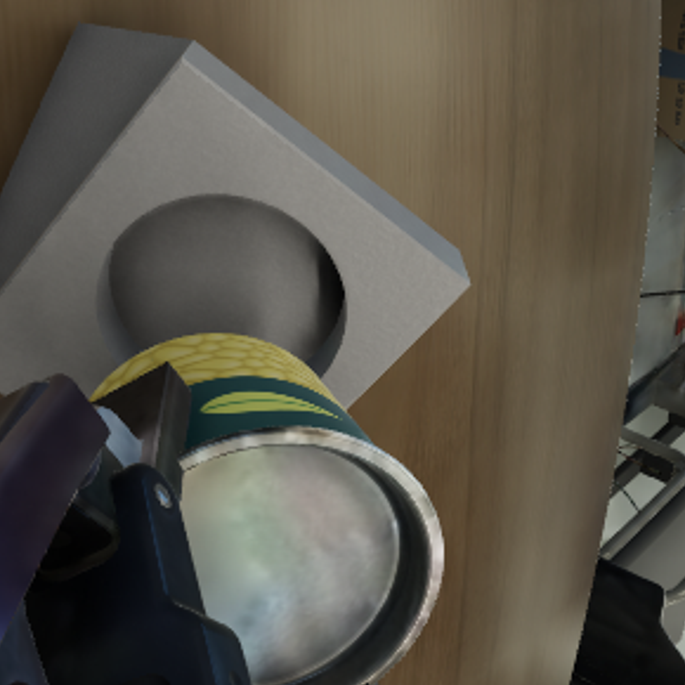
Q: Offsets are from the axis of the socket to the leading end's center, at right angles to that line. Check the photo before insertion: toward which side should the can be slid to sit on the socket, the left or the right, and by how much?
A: The left, 4.5 mm

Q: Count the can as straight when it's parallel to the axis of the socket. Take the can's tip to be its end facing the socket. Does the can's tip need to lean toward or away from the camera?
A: It needs to lean toward the camera.

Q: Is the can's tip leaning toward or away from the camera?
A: It's leaning away from the camera.

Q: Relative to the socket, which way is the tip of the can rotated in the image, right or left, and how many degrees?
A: Left, 15 degrees

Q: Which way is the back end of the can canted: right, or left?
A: It's canted right.

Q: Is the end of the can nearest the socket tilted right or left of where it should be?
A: left

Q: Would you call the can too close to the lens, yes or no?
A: No

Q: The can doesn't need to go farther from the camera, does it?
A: No, it doesn't.
